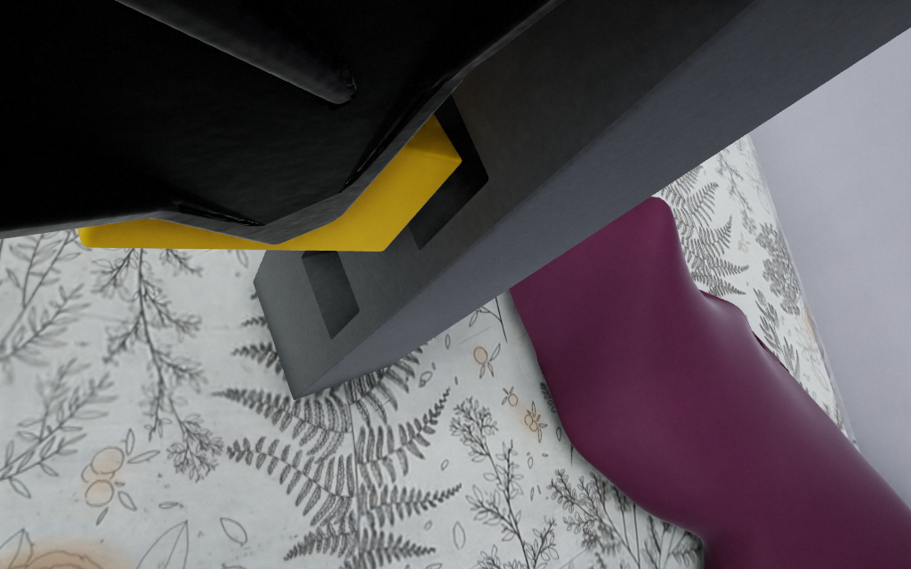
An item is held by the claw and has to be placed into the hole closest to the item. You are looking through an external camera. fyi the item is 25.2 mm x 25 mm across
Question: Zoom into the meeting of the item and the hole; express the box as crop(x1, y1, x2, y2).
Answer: crop(210, 0, 610, 400)
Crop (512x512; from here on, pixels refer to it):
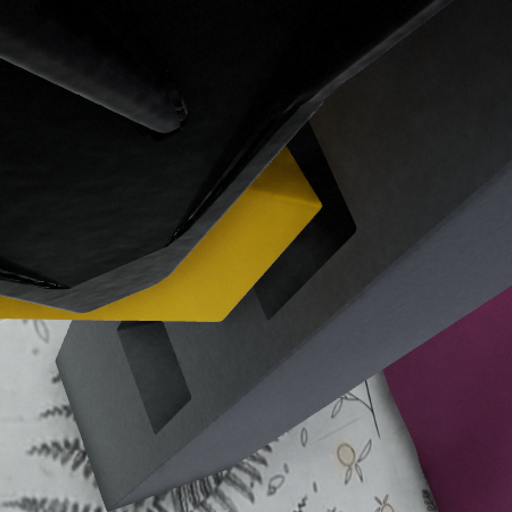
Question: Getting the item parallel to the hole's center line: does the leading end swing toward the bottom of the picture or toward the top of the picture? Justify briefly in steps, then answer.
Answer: Leading end at (235, 203)
10 mm back along its center line: (180, 193)
If it were straight, that would be at (172, 210)
The difference has a component of 16.2 px toward the top of the picture
At about 7.53 px/mm, that's 16.2 / 7.53 = 2.2 mm
Its rear end leans asin(2.2 / 10) = 13° that way, so its leading end points toward the bottom of the picture
So: up
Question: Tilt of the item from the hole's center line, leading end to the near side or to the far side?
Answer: far side
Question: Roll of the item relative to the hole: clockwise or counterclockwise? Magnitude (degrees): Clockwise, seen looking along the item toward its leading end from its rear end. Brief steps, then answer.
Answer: Across its leading end, its midline runs from (191, 259) to (285, 138)
Matched to the hole, that would run from (186, 246) to (292, 153)
So it's rolled about 11° counterclockwise
So: counterclockwise, 11°
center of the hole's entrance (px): (271, 196)
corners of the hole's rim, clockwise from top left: (275, 46), (358, 230), (267, 321), (205, 171)
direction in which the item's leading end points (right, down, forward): [0.65, -0.04, 0.76]
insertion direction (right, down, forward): [0.80, -0.23, 0.55]
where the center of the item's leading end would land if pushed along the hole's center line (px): (270, 199)
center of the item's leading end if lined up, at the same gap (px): (235, 200)
